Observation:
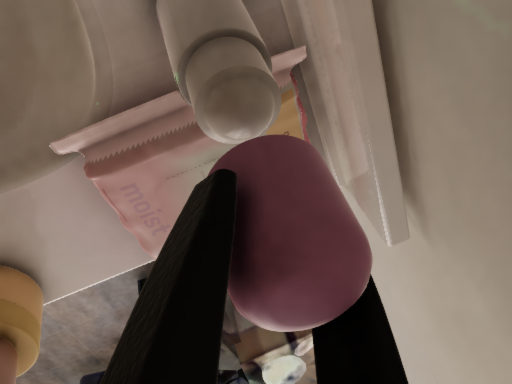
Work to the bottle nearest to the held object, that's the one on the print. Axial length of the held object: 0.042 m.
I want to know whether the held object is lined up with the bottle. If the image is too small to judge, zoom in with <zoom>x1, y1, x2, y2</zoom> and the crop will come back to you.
<zoom>150, 80, 380, 310</zoom>
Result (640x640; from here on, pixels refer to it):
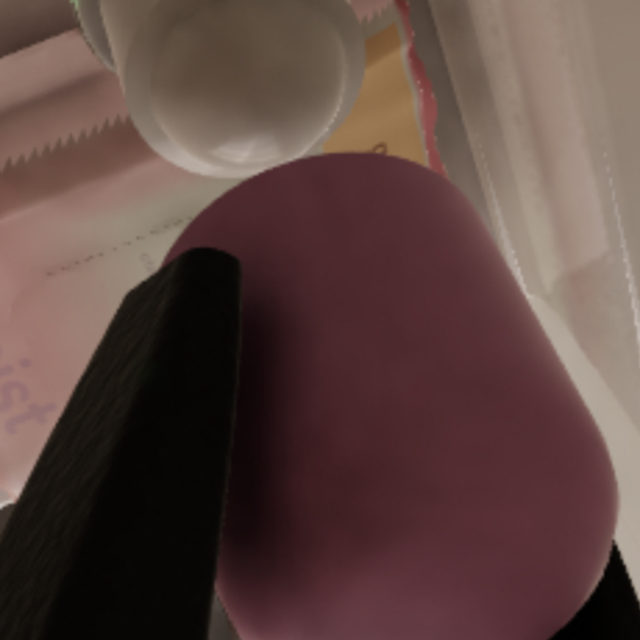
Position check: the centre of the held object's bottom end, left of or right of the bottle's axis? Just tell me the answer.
left
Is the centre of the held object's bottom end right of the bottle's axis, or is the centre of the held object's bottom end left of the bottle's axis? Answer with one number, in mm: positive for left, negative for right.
+2
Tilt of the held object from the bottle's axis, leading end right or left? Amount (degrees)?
0°
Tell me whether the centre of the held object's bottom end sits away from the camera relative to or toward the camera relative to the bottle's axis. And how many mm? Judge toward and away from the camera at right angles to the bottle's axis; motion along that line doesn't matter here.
away, 3 mm
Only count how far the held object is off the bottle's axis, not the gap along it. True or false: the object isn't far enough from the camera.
False
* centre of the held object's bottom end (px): [322, 300]
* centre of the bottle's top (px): [267, 123]
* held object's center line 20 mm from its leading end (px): [376, 431]
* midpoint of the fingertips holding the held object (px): [370, 401]
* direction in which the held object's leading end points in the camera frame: [-0.24, -0.62, 0.75]
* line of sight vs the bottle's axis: 35°
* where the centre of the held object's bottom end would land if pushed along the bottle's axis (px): [263, 149]
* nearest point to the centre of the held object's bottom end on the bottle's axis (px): [327, 272]
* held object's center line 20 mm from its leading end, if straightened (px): [375, 433]
